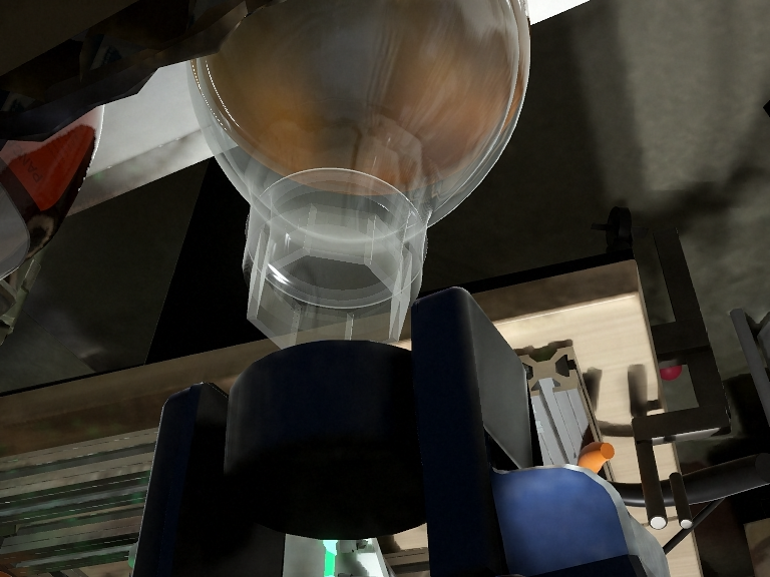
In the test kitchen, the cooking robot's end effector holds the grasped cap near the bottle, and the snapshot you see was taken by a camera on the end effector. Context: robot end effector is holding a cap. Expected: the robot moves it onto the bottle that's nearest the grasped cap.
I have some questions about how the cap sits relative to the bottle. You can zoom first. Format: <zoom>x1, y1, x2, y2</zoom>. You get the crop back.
<zoom>140, 137, 580, 577</zoom>
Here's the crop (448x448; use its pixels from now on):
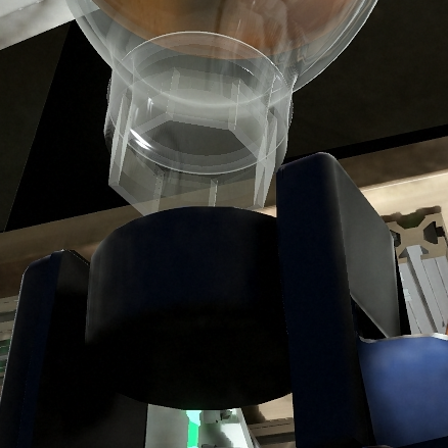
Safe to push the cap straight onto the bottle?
Not yet. Swing the cap's tail end 5 degrees to the left and 6 degrees toward the viewer, pivoting on its leading end. Move the cap 4 mm to the left and 1 mm away from the viewer. Then slide it straight on.
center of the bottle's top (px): (189, 175)
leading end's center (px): (207, 271)
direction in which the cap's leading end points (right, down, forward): [-0.03, -0.78, 0.62]
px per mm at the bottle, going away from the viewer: 4.8
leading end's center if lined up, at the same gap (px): (177, 272)
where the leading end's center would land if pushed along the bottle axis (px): (216, 174)
